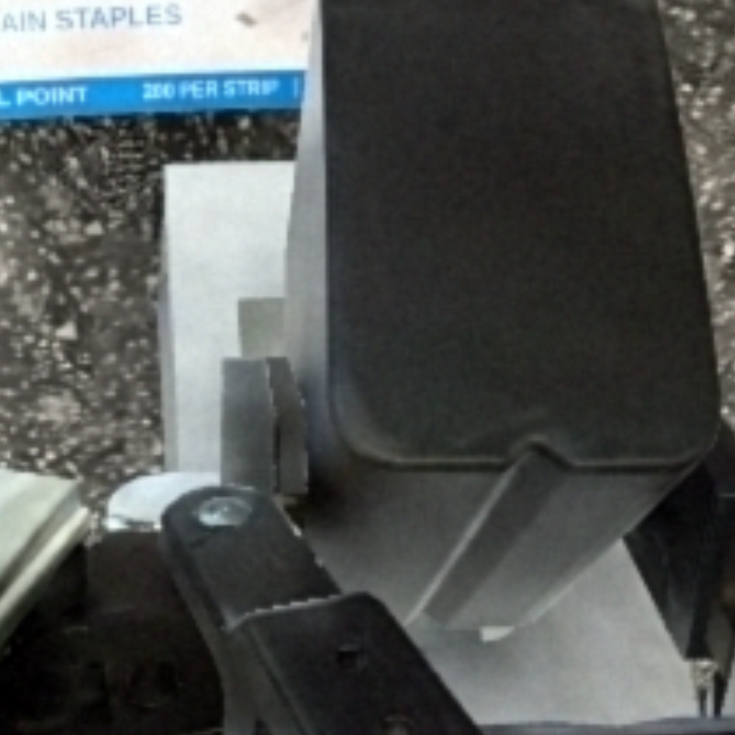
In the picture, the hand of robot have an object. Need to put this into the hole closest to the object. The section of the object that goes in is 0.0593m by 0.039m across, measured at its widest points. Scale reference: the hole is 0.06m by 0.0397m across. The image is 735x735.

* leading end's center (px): (416, 433)
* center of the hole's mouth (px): (378, 460)
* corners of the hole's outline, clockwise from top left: (236, 297), (478, 290), (534, 640), (258, 655)
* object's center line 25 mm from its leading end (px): (445, 367)
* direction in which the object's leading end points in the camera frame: [0.05, 0.39, 0.92]
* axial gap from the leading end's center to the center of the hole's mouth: 7.5 mm
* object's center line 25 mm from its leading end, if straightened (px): (443, 343)
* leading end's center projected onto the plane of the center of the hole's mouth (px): (409, 457)

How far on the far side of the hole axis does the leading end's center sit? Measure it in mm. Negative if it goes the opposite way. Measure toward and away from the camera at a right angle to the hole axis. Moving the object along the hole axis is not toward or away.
1.9

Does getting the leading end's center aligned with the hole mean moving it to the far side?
no

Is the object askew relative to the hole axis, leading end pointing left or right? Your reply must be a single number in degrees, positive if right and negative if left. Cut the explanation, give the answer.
-2.5

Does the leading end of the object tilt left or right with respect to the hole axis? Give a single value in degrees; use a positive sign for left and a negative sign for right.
2.5

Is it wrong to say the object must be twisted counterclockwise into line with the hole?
No

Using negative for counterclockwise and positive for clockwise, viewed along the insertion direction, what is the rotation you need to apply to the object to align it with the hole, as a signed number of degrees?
-3.8°

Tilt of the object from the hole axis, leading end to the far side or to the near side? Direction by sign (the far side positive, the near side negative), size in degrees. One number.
7.7
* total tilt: 8.1°
